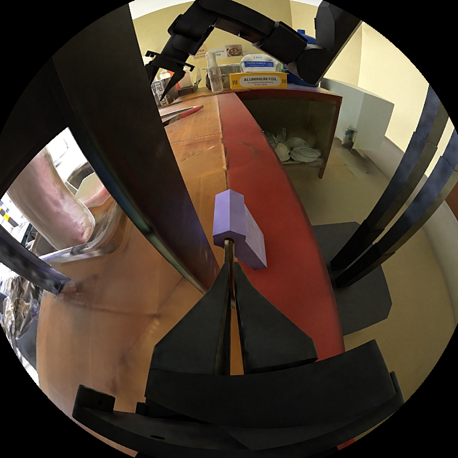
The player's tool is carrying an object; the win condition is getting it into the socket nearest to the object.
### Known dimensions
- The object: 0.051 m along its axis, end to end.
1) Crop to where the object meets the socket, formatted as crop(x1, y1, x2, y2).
crop(190, 210, 290, 310)
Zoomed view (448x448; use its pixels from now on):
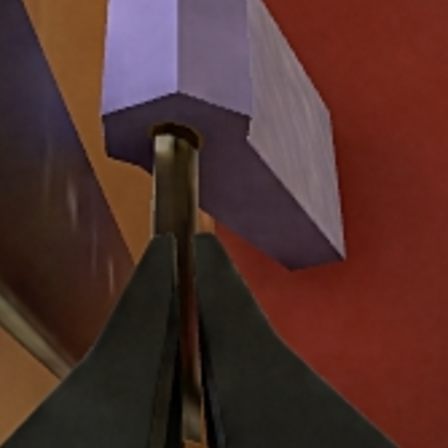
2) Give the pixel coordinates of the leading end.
(175, 145)
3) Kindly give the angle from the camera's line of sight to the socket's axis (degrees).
59.2
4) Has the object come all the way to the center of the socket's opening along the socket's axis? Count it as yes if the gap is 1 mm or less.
Yes
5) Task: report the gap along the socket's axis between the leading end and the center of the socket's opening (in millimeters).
0.2
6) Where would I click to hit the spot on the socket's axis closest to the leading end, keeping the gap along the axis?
(176, 139)
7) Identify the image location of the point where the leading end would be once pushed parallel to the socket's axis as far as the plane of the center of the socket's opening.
(175, 144)
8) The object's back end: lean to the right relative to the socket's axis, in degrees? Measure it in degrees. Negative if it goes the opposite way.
0.2
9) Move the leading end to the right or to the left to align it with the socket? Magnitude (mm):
0.1 mm right
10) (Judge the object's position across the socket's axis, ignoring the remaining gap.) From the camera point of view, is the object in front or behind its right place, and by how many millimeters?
Behind, 2.1 mm
